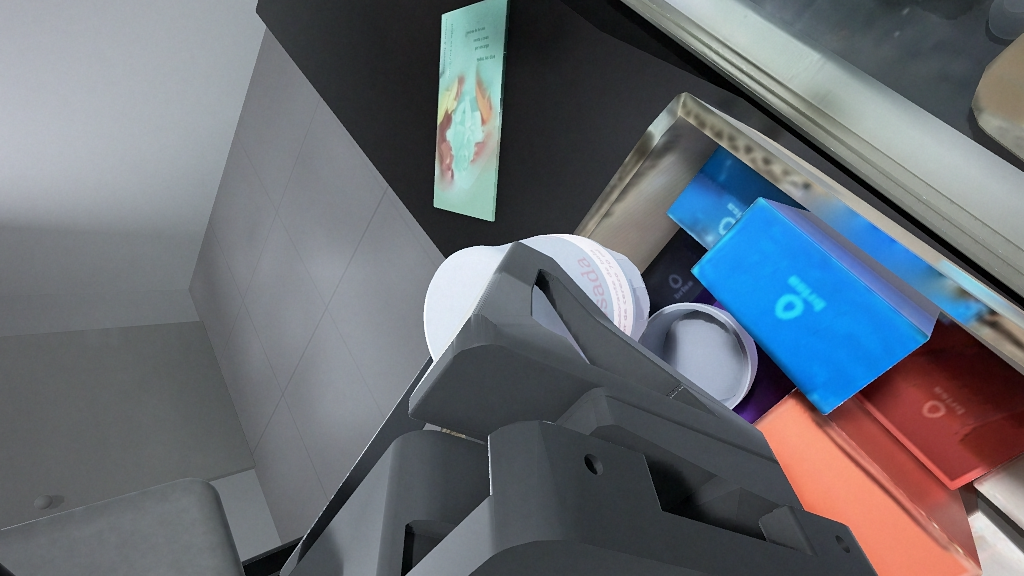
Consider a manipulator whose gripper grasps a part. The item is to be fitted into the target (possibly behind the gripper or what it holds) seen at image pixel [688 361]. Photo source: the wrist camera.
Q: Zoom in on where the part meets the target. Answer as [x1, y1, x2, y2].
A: [430, 80, 840, 490]
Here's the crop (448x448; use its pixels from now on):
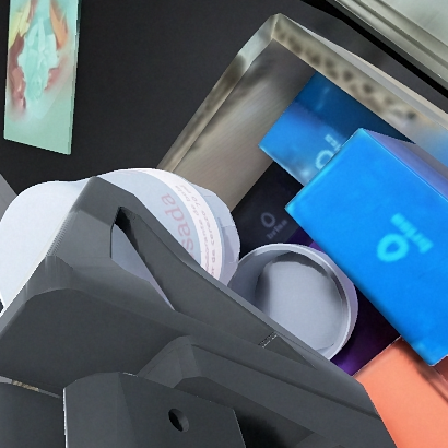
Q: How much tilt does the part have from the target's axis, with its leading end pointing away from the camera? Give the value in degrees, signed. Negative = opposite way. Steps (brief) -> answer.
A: If it were straight, the part would be seen about 32° from end-on
It's seen about 30° from end-on
Its back end leans 32 - 30 = 2° nearer to the camera, so its leading end points further from the camera
=> +2
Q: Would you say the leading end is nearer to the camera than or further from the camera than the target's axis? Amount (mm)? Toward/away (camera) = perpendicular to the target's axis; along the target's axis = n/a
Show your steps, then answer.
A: Leading end at [181, 244], target at [282, 307]
Gap along the axis ≈ 49.2 mm
Pushed straight in, it lands at [241, 237]
Its miss has a component of 20.4 px further from the camera
Scale that way ≈ 2.21 px/mm
Offset = 20.4 / 2.21 = 9.2 mm
=> further, 9.2 mm
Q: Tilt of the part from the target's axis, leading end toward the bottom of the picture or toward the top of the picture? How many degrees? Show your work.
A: Leading end at [181, 244]
30 mm back along its center line: [135, 252]
If it were straight, that would be at [132, 250]
The difference has a component of 3.0 px toward the bottom of the picture
At about 3.05 px/mm, that's 3.0 / 3.05 = 1.0 mm
Its back end leans asin(1.0 / 30) = 2° that way, so its leading end points toward the top of the picture
=> up, 2°
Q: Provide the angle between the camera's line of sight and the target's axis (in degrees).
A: 24°
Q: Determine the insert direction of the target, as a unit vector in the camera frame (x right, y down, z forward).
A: [0.66, -0.04, 0.75]
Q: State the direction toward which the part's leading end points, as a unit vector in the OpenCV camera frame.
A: [0.63, -0.06, 0.78]
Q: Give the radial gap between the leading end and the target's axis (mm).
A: 34.0 mm
